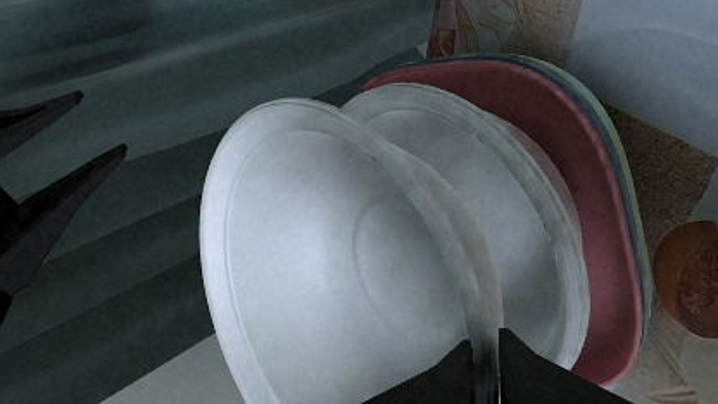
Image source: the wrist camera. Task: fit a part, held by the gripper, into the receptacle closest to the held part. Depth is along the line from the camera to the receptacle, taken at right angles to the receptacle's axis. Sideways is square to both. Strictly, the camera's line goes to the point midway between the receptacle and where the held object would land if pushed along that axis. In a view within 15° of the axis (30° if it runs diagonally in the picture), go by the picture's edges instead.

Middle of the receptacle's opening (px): (425, 251)
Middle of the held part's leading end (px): (409, 269)
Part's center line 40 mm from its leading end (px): (323, 310)
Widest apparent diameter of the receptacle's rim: 325 px
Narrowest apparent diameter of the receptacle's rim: 198 px
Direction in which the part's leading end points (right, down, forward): [0.69, -0.15, 0.71]
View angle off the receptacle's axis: 52.3 degrees
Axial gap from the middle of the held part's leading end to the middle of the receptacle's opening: 25.1 mm
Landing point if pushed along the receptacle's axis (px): (453, 238)
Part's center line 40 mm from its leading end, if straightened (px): (325, 326)
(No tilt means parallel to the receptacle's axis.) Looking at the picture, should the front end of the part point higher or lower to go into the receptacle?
higher
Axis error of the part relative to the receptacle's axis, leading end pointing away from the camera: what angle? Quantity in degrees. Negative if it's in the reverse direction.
5.5
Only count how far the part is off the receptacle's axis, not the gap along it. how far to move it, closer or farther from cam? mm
farther, 18.5 mm
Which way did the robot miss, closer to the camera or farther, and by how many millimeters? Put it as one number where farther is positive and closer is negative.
-18.5 mm
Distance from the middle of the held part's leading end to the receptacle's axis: 18.6 mm
